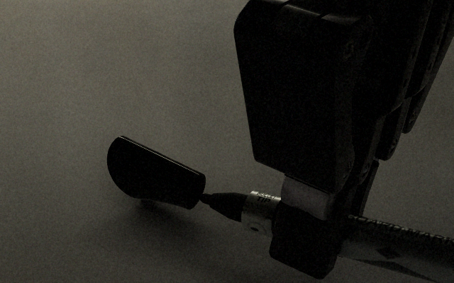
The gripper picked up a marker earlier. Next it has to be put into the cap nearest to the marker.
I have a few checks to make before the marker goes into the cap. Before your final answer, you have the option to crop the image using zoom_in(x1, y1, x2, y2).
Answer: zoom_in(160, 150, 260, 250)
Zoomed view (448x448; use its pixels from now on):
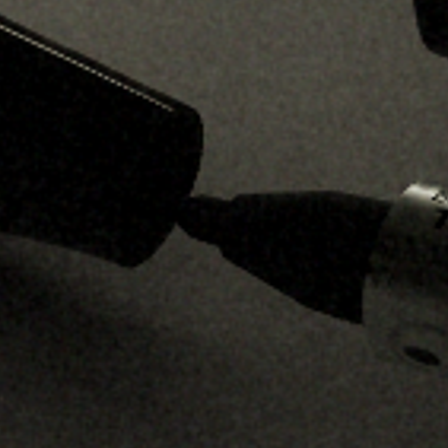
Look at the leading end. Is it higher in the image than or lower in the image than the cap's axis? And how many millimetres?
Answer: 1.3 mm lower
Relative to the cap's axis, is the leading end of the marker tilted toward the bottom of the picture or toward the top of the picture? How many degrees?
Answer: 8° down
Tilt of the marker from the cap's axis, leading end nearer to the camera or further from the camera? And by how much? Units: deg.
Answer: 9° further
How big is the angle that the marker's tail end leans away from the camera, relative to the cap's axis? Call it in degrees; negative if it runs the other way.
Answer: -9
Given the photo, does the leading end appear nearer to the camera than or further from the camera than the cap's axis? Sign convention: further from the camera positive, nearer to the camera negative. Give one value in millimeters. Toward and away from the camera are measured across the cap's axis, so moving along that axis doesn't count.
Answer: -4.6
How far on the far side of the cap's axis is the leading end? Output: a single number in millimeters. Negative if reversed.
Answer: -4.6
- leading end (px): x=171, y=209
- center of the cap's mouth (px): x=158, y=187
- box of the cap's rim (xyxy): [117, 116, 197, 257]
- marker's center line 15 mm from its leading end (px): x=319, y=247
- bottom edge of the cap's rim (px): x=127, y=257
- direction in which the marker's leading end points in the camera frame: [-0.85, -0.18, 0.49]
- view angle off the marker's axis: 59°
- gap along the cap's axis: 3.9 mm
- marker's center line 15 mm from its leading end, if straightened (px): x=321, y=274
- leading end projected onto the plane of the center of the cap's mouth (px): x=133, y=192
